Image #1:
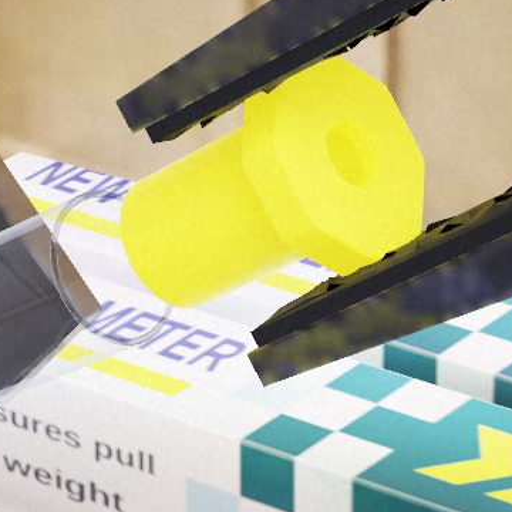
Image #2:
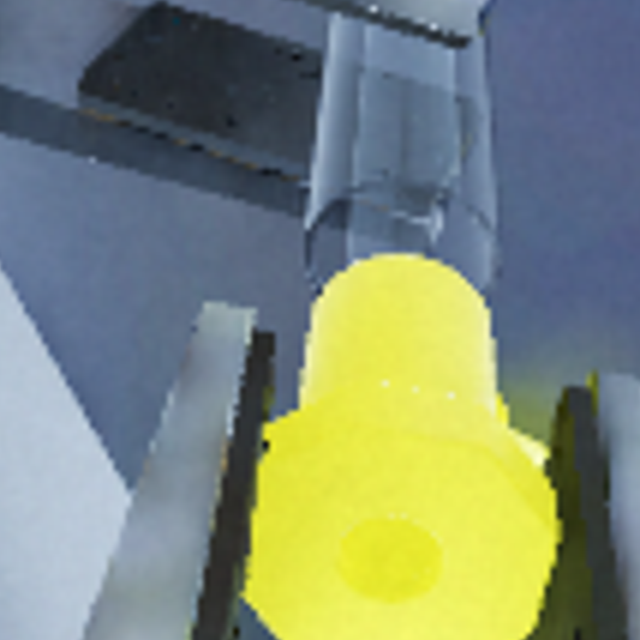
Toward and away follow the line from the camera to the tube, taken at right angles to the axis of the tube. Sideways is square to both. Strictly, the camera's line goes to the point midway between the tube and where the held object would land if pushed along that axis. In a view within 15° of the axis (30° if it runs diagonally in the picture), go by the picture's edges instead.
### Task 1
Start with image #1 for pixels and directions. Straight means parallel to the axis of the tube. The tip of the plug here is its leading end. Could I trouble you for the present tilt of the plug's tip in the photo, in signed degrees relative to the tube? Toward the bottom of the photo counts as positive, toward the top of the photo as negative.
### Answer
+2°

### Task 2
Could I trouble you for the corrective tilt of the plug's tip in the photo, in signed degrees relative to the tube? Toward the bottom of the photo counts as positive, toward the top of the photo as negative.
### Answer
-2°

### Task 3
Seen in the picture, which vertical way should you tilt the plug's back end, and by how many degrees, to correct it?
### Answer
Down, 2°

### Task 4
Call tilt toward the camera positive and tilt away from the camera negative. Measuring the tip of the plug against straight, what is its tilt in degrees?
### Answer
+6°

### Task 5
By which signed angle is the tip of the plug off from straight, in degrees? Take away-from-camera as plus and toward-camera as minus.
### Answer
-6°

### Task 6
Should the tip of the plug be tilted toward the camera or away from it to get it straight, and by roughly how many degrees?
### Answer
Away from the camera, 6°
